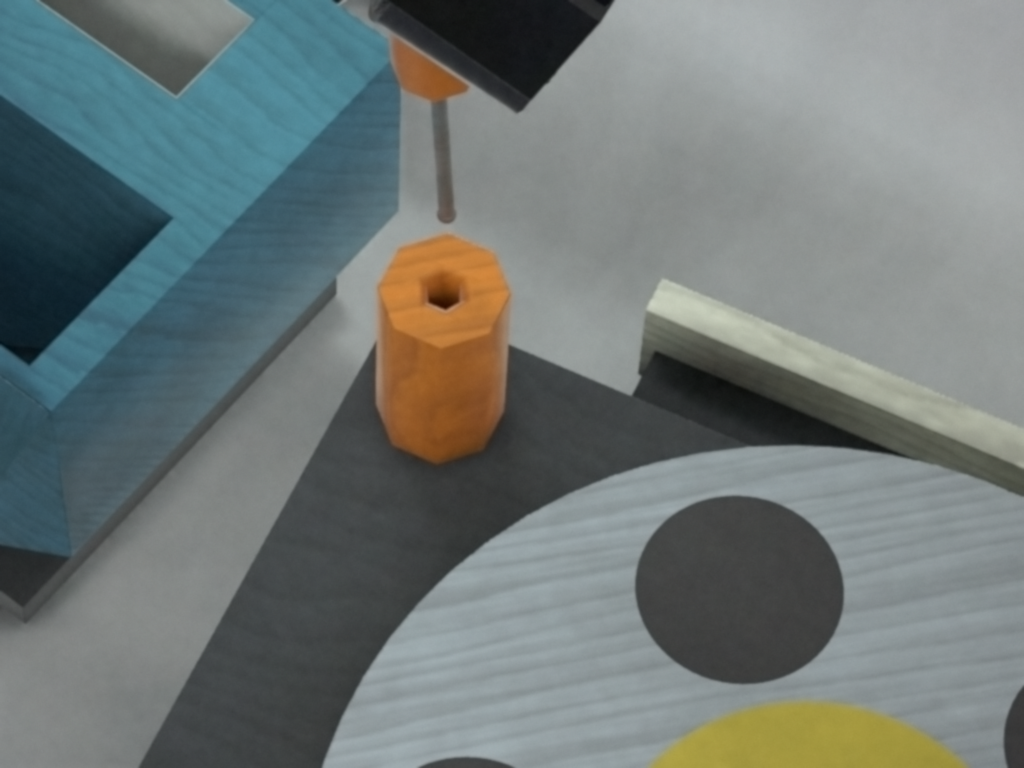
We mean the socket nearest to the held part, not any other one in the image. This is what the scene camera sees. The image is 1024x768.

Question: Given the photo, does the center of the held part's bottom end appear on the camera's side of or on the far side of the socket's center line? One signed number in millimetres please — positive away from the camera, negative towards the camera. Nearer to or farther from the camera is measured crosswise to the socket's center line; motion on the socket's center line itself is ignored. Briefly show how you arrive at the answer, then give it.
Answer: Lower end at [447, 219], socket at [444, 289]
Gap along the axis ≈ 8.4 mm
Pushed straight in, it lands at [446, 243]
Its miss has a component of 46.0 px away from the camera
Scale that way ≈ 4.88 px/mm
Offset = 46.0 / 4.88 = 9.4 mm
Answer: 9.4

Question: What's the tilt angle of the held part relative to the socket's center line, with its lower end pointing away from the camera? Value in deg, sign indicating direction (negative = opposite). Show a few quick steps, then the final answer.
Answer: Lower end at [447, 219]
30 mm back along its center line: [440, 126]
If it were straight, that would be at [450, 128]
The difference has a component of 2.1 px away from the camera
At about 5.0 px/mm, that's 2.1 / 5.0 = 0.4 mm
Its top leans asin(0.4 / 30) = 1° that way, so its lower end points towards the camera
Answer: -1

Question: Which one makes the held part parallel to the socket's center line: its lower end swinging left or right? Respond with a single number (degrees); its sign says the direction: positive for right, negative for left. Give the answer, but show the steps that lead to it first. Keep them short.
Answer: Lower end at [447, 219]
30 mm back along its center line: [440, 126]
If it were straight, that would be at [450, 128]
The difference has a component of 9.6 px left
At about 5.89 px/mm, that's 9.6 / 5.89 = 1.6 mm
Its top leans asin(1.6 / 30) = 3° that way, so its lower end points right
Answer: -3
